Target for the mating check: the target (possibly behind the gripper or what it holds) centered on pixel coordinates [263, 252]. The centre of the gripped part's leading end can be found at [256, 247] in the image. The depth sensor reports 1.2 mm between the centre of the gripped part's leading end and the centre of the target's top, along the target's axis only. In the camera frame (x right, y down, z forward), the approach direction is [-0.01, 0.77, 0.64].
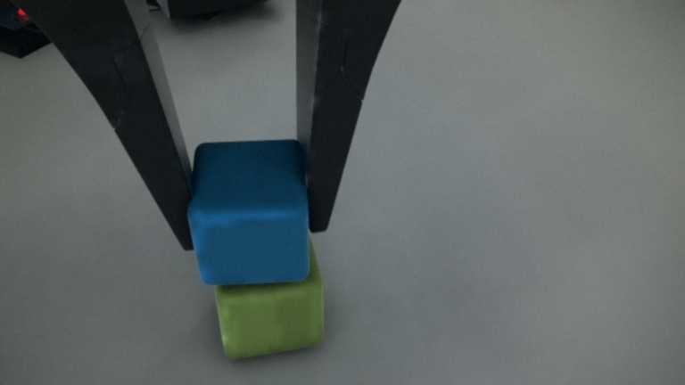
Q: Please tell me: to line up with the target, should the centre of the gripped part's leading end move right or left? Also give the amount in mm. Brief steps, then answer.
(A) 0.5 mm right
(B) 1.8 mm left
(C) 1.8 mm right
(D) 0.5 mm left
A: Bottom at [256, 247], target at [263, 252]
Gap along the axis ≈ 1.2 mm
Pushed straight on, it lands at [256, 251]
Its miss has a component of 7.1 px left
Scale that way ≈ 3.92 px/mm
Offset = 7.1 / 3.92 = 1.8 mm
Final answer: C

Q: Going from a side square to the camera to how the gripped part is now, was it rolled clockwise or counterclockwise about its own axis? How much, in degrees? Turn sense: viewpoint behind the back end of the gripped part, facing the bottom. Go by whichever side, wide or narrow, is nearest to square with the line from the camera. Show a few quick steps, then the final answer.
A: Across its bottom, its midline runs from [205, 250] to [306, 245]
Square to the camera, that would run from [205, 253] to [305, 242]
So it's rolled about 5° clockwise
Final answer: clockwise, 5 deg

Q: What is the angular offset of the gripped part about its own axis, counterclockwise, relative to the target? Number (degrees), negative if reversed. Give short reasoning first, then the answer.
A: Across its bottom, its midline runs from [205, 250] to [306, 245]
Matched to the target, that would run from [205, 255] to [305, 240]
So it's rolled about 8° clockwise
Final answer: -8

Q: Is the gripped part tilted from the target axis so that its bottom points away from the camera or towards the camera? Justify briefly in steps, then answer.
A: If it were straight, the gripped part would be seen about 46° from end-on
It's seen about 41° from end-on
Its back end leans 46 - 41 = 5° towards the camera, so its bottom points away from the camera
Final answer: away

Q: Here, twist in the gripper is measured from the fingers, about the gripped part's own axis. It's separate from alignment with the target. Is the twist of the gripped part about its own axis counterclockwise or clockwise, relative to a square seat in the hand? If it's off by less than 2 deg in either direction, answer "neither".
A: clockwise
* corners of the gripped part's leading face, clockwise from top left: [208, 214], [304, 210], [308, 284], [202, 289]
